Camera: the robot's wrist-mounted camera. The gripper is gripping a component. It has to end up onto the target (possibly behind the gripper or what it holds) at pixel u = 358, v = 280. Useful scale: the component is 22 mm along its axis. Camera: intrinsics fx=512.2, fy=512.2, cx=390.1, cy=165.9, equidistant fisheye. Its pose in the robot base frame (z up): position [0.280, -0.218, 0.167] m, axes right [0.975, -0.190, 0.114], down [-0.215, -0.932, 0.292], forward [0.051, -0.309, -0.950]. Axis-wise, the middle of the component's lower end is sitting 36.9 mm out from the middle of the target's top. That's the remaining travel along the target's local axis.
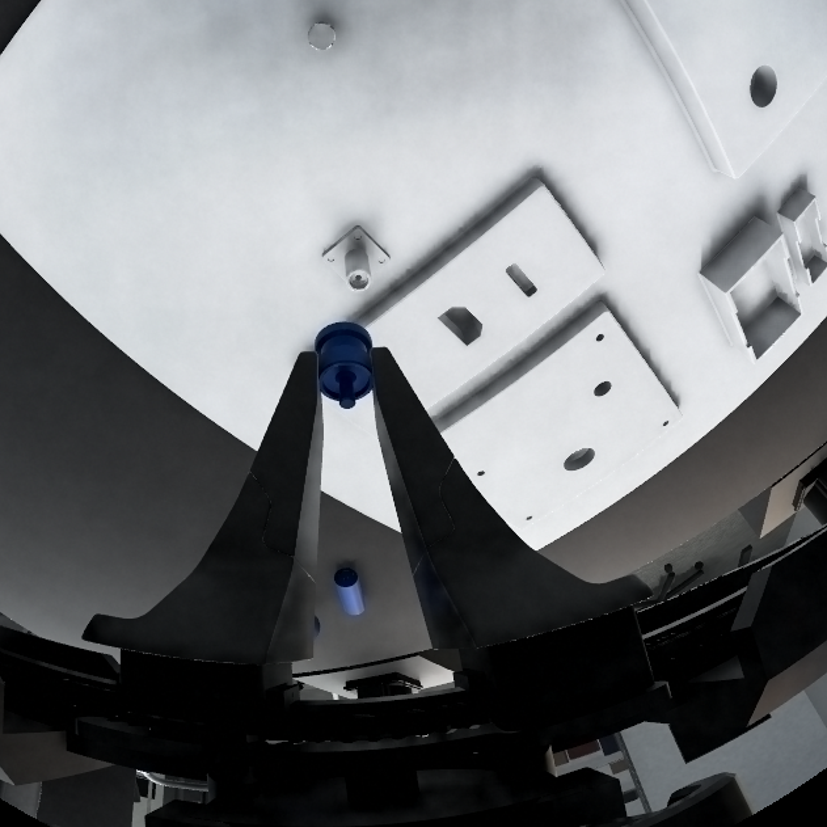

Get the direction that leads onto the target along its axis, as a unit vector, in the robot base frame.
[0.00, 0.00, -1.00]

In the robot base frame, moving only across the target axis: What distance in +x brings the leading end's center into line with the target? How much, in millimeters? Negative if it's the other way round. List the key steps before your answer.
Move right ≈ 6.0 mm, along [0.99, -0.15, 0.00]
Move away from the camera ≈ 3.2 mm, along [-0.15, -0.99, 0.00]
x: 6.0 × 0.99 + 3.2 × -0.15 = 5.5 mm
Final answer: 5.5

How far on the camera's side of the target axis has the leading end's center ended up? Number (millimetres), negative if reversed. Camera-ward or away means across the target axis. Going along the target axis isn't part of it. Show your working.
Leading end at (343,343), target at (358,280)
Gap along the axis ≈ 36.9 mm
Pushed straight on, it lands at (339,273)
Its miss has a component of 8.7 px towards the camera
Scale that way ≈ 2.73 px/mm
Offset = 8.7 / 2.73 = 3.2 mm
Final answer: 3.2
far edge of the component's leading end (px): (345,364)
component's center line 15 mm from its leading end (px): (346,382)
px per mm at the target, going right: 3.1
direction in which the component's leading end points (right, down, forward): [-0.12, -0.32, 0.94]
